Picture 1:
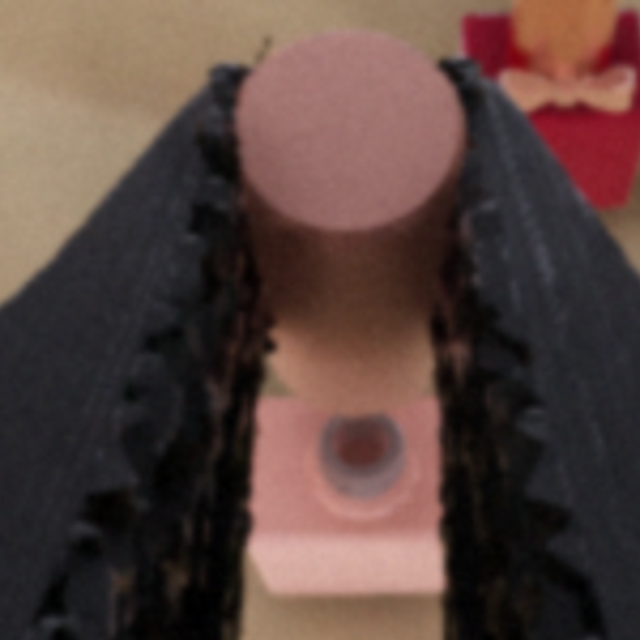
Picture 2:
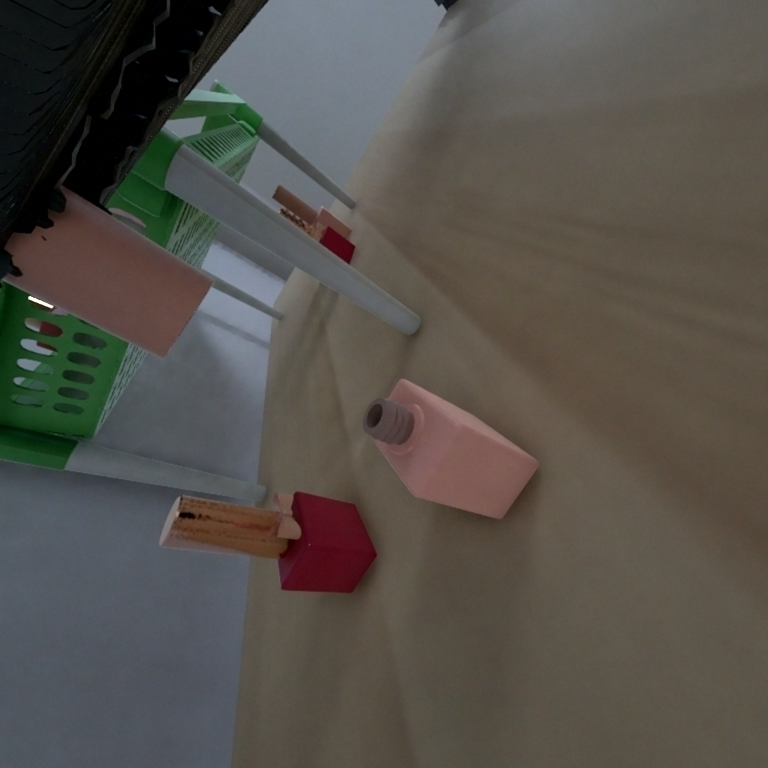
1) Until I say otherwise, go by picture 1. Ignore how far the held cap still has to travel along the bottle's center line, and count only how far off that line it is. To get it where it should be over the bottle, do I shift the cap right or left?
left

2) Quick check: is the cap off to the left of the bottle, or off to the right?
It's off to the right.

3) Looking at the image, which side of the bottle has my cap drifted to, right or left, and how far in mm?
Right, 1 mm

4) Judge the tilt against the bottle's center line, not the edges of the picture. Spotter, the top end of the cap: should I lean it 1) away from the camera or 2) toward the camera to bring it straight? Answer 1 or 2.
1

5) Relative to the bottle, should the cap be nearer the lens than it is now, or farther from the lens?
Farther

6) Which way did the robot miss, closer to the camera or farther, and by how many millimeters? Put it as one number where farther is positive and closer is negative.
-3 mm
